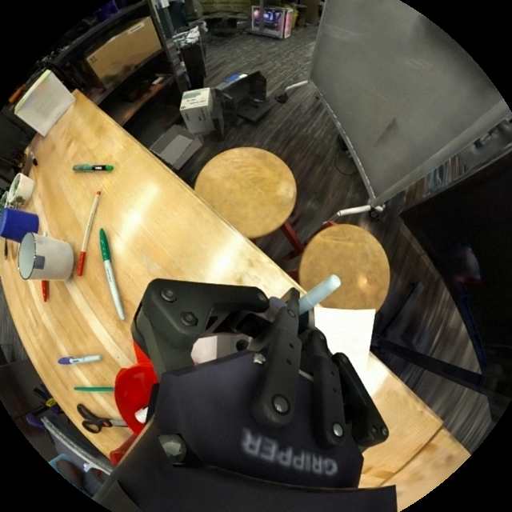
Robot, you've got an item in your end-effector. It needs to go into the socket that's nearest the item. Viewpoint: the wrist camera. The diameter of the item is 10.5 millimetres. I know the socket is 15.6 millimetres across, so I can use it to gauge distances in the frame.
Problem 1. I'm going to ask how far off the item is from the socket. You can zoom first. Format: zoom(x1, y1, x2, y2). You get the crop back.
zoom(180, 290, 280, 390)
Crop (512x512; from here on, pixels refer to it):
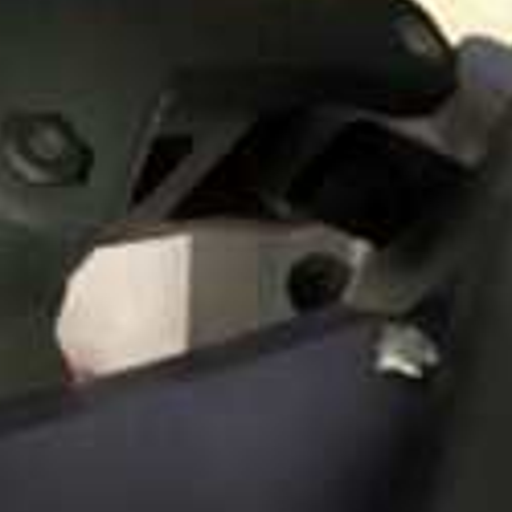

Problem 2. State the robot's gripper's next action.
Tilt the item's rear end 2° toward the bottom of the picture, pivoting on its leading end. Shift the item 2.1 mm further from the camera. Then push it straight in.

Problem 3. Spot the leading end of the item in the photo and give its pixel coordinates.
(355, 263)

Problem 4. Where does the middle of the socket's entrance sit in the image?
(323, 289)

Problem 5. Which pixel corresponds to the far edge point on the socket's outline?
(353, 273)

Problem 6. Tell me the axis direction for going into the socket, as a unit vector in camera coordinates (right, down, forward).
[-0.48, 0.58, 0.66]

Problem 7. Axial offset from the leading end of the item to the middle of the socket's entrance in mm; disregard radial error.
18.9 mm

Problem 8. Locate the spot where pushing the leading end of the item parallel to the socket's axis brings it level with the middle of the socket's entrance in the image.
(310, 286)
